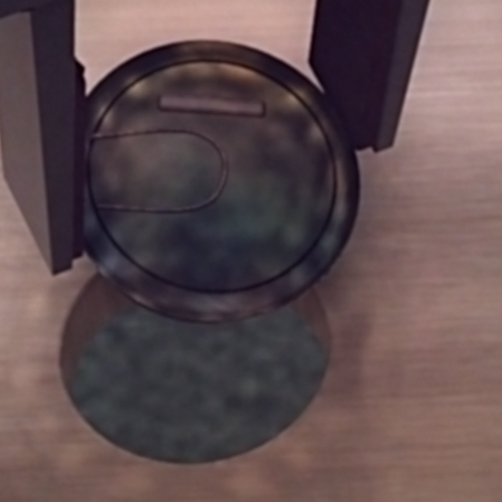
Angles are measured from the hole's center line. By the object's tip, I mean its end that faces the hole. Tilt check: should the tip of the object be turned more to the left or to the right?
right

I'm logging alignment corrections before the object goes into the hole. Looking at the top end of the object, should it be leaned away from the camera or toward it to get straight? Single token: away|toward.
away

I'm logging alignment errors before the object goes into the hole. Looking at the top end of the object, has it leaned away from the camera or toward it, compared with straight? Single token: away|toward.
toward

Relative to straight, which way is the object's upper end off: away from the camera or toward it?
Its upper end is off toward the camera.

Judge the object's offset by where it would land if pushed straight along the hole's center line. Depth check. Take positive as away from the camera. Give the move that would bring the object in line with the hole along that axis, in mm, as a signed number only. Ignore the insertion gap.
-20.6

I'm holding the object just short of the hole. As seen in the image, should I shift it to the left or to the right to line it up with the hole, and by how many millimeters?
To the left, 4.7 mm
